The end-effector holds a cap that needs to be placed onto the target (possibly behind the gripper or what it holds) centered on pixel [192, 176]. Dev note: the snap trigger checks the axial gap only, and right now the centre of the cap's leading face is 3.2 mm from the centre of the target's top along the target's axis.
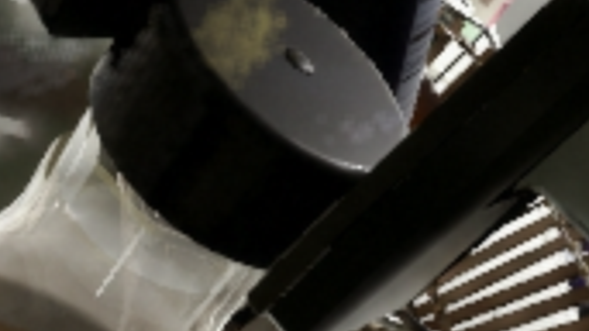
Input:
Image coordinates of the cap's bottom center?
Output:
(223, 155)
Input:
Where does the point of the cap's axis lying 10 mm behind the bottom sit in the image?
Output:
(280, 87)
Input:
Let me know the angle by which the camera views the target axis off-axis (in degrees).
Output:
59
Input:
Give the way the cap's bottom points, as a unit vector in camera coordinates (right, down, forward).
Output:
[-0.60, 0.58, 0.55]
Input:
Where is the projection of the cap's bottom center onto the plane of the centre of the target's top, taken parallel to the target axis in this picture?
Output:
(207, 176)
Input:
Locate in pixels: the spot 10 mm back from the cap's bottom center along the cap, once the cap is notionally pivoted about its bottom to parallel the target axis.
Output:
(276, 81)
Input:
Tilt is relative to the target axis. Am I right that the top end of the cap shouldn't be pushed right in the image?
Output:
Yes
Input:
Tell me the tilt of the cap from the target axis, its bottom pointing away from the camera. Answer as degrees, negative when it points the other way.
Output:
3
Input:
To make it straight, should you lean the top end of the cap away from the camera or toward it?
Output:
away
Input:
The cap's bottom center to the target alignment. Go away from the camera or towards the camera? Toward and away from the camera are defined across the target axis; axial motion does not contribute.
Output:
towards
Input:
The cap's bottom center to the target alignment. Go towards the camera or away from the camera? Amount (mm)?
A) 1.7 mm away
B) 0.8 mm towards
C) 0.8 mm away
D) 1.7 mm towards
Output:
D
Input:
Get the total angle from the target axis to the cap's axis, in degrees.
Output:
5
